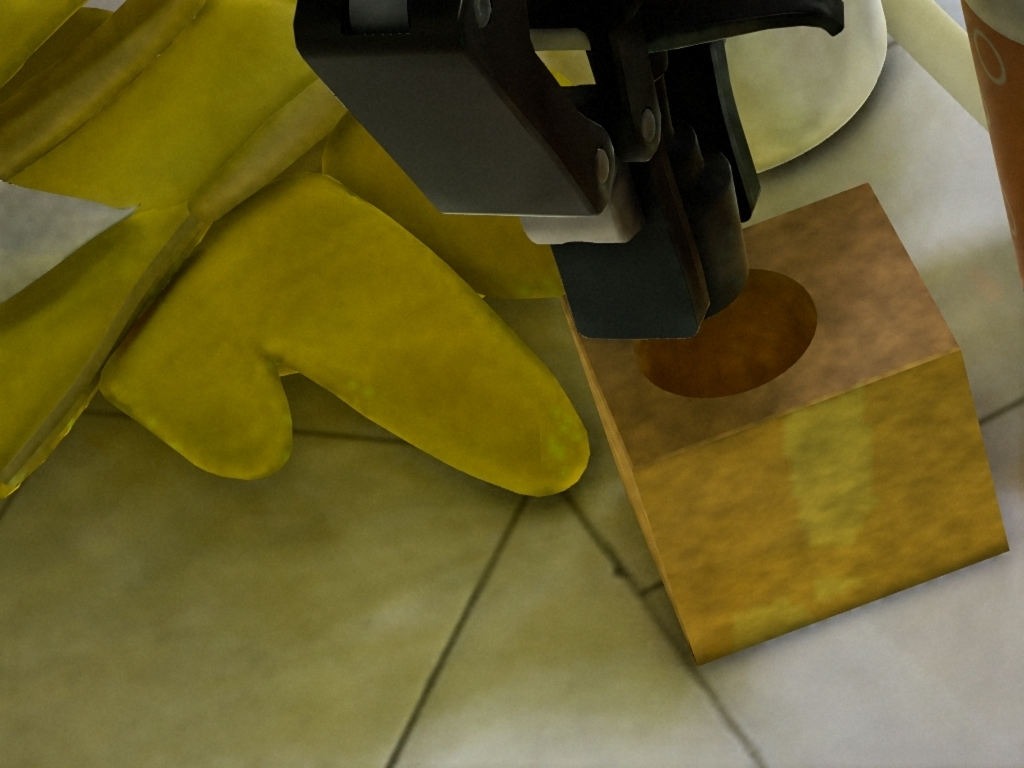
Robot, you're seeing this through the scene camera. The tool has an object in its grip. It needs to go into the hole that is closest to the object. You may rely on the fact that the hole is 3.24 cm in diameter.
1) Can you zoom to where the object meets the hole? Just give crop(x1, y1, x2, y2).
crop(470, 160, 910, 600)
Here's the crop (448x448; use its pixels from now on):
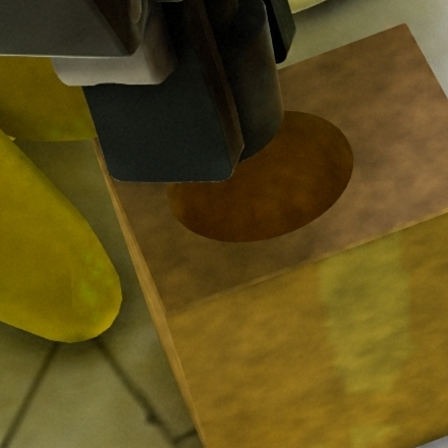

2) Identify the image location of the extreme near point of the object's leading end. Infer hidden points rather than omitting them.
(219, 172)

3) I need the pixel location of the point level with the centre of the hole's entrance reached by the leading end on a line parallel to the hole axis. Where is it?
(226, 194)

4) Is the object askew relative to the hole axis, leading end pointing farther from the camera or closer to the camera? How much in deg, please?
1.3° closer

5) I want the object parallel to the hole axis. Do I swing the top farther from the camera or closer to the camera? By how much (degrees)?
1.3° closer

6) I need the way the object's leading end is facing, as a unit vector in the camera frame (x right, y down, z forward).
[0.18, 0.75, 0.63]

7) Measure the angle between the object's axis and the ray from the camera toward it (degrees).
51.8

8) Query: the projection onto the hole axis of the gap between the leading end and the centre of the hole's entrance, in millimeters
16

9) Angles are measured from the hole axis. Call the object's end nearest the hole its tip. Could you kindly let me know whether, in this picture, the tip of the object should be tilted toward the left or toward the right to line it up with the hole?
The tip should be tilted toward the right.

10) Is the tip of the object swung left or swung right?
It's swung left.

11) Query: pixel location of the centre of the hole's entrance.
(259, 175)

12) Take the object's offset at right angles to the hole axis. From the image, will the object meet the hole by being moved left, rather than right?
No

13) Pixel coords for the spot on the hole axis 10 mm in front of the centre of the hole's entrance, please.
(246, 131)

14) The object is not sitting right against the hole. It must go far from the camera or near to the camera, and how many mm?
Far from the camera, by 2 mm.

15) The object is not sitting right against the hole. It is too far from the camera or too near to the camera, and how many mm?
Too near to the camera, by 2 mm.

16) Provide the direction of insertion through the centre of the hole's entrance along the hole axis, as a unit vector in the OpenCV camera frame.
[0.26, 0.72, 0.65]

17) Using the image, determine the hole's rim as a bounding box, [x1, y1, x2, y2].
[167, 110, 352, 242]

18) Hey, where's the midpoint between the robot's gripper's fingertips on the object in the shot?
(204, 106)

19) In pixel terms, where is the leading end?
(204, 122)

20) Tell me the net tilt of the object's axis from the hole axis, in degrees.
5.1
